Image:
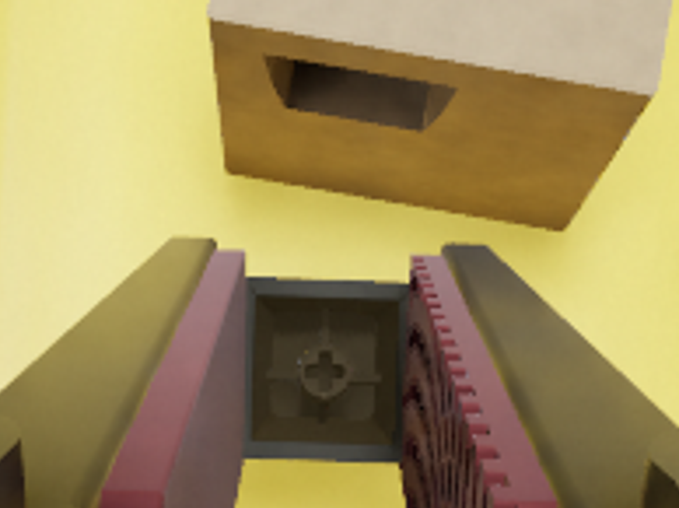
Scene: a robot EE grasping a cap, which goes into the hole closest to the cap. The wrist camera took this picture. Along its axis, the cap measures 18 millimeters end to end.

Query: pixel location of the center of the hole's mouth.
(357, 96)
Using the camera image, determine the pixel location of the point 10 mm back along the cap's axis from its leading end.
(323, 384)
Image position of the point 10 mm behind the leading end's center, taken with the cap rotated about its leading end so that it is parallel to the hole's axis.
(310, 381)
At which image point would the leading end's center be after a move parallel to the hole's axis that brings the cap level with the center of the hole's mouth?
(360, 94)
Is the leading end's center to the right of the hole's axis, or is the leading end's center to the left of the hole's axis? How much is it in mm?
0.3 mm right
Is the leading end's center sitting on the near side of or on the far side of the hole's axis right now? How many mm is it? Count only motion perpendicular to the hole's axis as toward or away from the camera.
0.6 mm to the near side
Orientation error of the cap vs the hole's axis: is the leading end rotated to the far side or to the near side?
Near side
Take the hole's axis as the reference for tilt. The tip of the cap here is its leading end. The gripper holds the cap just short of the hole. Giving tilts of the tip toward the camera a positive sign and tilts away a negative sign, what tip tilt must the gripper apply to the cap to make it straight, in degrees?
-5°
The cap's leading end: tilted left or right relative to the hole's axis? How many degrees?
8° left
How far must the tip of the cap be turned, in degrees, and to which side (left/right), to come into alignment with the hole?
8 degrees, right
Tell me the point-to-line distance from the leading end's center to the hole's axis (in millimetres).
0.7
